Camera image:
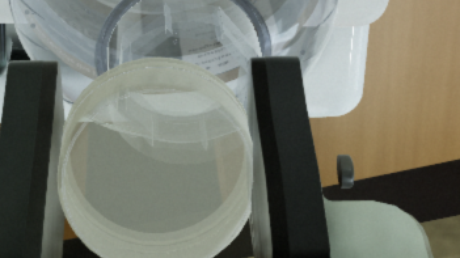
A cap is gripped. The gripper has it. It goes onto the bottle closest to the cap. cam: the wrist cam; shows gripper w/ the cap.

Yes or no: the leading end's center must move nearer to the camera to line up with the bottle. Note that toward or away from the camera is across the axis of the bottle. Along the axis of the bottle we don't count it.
yes
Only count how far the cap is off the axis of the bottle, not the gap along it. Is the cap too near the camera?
No
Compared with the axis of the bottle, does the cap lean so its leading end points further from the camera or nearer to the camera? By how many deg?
13° further
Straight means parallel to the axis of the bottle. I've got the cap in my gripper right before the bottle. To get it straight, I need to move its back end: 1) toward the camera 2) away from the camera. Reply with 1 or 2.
2
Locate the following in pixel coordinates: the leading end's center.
(157, 150)
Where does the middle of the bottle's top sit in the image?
(187, 91)
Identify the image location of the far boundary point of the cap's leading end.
(165, 242)
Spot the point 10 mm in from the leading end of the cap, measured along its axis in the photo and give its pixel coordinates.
(158, 174)
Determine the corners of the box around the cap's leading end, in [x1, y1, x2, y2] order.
[60, 57, 253, 241]
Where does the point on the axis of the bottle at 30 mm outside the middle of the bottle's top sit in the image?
(200, 202)
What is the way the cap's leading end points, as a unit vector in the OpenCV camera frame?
[-0.08, -0.17, 0.98]
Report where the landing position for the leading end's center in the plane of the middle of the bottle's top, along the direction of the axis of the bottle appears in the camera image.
(154, 105)
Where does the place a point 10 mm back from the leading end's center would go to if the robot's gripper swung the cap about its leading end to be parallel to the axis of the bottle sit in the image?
(159, 189)
